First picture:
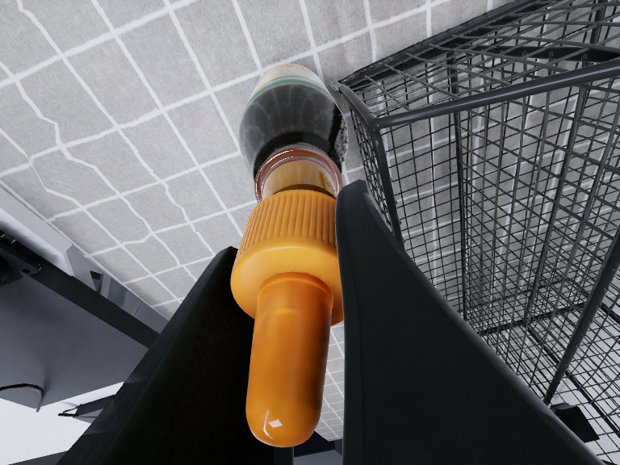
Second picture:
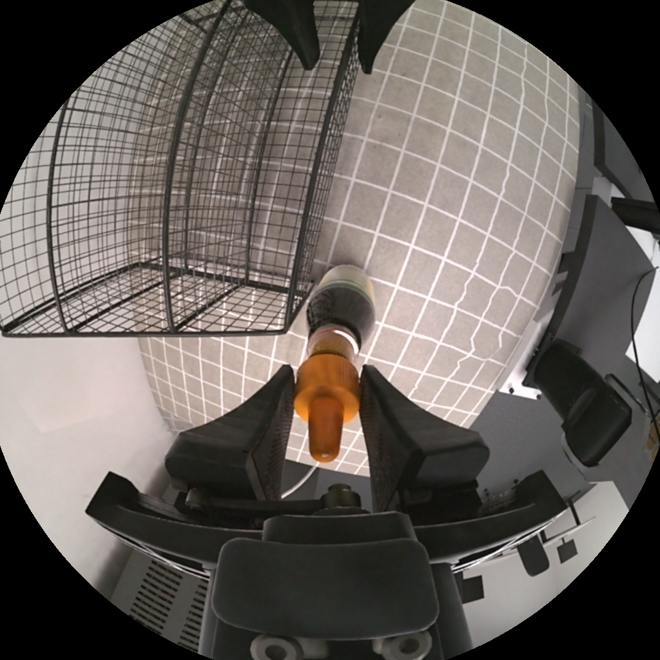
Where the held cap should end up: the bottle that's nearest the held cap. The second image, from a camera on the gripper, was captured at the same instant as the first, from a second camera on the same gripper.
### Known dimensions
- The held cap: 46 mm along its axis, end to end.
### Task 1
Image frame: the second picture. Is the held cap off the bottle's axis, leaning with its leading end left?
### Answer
Yes
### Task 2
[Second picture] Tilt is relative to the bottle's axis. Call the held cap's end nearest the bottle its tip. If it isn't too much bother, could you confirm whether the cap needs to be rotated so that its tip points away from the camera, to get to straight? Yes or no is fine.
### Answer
Yes
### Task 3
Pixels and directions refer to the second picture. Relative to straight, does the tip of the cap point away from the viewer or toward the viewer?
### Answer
toward
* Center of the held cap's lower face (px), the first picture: x=302, y=239
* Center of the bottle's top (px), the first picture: x=301, y=220
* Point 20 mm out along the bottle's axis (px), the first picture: x=306, y=268
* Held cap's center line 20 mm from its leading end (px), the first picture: x=296, y=296
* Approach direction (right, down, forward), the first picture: [-0.08, -0.61, 0.79]
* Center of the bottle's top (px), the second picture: x=328, y=369
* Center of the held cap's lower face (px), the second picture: x=327, y=378
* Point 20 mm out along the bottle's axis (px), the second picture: x=323, y=394
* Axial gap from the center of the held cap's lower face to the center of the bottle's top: 8.2 mm
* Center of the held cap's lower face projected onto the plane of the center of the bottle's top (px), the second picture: x=329, y=369
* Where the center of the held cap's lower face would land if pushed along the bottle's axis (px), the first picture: x=300, y=222
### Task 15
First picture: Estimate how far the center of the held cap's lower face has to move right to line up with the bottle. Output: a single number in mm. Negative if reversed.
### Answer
+0.4
